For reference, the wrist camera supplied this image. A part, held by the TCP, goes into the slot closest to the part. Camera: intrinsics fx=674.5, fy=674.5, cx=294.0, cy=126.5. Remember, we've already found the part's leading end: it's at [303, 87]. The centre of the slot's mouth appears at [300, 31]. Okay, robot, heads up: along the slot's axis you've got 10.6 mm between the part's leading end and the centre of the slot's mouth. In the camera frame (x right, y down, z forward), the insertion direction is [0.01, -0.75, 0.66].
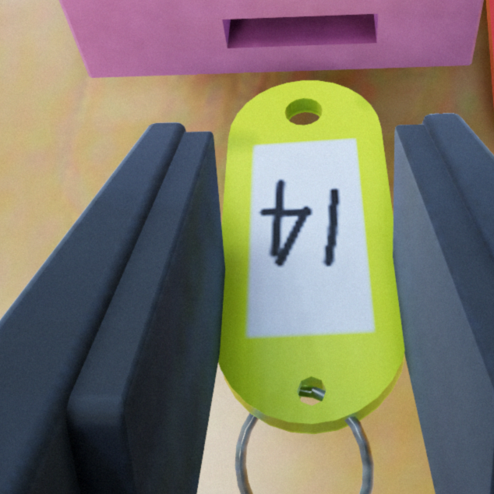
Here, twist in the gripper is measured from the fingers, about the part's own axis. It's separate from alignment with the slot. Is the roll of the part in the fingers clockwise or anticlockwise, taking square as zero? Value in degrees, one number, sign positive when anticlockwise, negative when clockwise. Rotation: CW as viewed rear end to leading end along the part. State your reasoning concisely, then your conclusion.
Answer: Across its leading end, its midline runs from [268, 90] to [338, 85]
Square in the fingers, that would run from [268, 88] to [338, 86]
So it's rolled about 3° anticlockwise
So: 3
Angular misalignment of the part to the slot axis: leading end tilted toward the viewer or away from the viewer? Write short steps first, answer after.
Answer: If it were straight, the part would be seen about 45° from end-on
It's seen about 43° from end-on
Its rear end leans 45 - 43 = 2° toward the viewer, so its leading end points away from the viewer
So: away
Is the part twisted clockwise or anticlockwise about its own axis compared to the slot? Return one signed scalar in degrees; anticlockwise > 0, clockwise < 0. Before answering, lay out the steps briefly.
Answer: Across its leading end, its midline runs from [268, 90] to [338, 85]
Matched to the slot, that would run from [268, 89] to [338, 85]
So it's rolled about 2° anticlockwise
So: 2
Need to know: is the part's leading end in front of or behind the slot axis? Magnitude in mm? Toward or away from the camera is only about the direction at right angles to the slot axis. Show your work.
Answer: Leading end at [303, 87], slot at [300, 31]
Gap along the axis ≈ 10.6 mm
Pushed straight in, it lands at [303, 40]
Its miss has a component of 9.1 px away from the viewer
Scale that way ≈ 4.78 px/mm
Offset = 9.1 / 4.78 = 1.9 mm
So: 1.9 mm behind
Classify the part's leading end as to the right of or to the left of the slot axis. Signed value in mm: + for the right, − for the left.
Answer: 0.5
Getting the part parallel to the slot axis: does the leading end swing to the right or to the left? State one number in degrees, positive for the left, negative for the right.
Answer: -1
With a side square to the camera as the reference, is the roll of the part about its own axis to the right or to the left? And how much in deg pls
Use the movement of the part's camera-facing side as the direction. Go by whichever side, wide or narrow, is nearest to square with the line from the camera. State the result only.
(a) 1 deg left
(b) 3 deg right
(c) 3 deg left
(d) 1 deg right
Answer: c
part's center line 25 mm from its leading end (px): [307, 225]
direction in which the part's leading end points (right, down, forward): [-0.01, -0.73, 0.69]
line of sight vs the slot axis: 41 deg
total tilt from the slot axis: 2 deg
